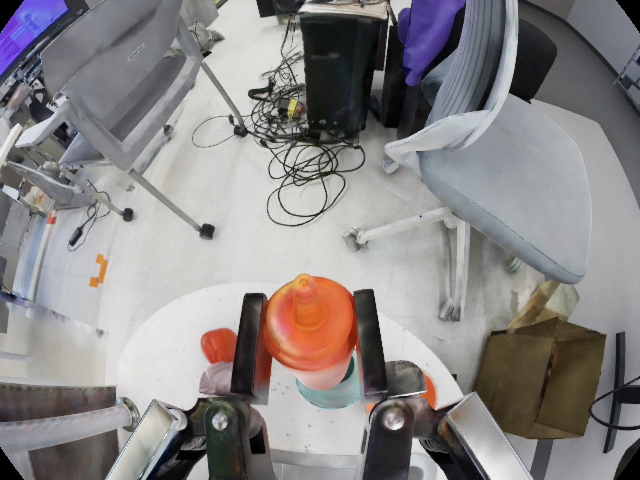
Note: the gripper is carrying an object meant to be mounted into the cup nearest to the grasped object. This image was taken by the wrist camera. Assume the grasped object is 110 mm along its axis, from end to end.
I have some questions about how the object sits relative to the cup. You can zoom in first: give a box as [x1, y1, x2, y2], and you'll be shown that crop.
[200, 270, 410, 480]
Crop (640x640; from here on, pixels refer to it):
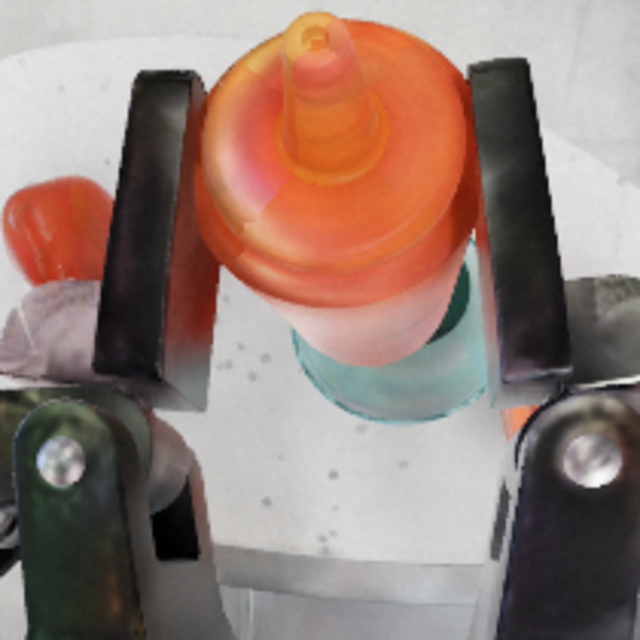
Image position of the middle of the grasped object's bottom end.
(367, 287)
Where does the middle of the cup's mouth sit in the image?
(403, 323)
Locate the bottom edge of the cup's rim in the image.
(403, 423)
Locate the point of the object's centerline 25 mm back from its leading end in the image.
(365, 272)
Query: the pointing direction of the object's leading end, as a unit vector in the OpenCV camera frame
[0.02, 0.55, 0.84]
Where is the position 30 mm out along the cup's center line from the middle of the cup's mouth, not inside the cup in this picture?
(398, 348)
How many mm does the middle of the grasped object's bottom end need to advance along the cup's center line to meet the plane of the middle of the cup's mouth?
Can't tell exactly from nearly end-on: probably 0 to 15 mm. A look from the side would settle it.
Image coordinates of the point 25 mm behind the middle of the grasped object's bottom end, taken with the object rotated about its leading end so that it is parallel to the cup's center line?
(358, 301)
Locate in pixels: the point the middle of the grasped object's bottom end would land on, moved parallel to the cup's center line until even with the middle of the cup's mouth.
(369, 284)
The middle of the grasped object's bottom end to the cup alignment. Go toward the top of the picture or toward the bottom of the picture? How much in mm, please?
Down, 8.8 mm
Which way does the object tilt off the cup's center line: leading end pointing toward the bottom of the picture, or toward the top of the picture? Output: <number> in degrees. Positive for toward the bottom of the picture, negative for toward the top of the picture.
12
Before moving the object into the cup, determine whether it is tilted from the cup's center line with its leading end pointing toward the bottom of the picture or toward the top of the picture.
Down
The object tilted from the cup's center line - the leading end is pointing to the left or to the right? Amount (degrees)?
Left, 3°
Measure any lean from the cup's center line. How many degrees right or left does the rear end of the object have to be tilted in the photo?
3° left.
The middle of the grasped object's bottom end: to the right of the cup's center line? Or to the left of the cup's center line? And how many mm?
Left, 7.2 mm
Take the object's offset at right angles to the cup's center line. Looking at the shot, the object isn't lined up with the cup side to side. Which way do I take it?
Right
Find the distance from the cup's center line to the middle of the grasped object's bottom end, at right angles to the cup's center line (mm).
11.4 mm
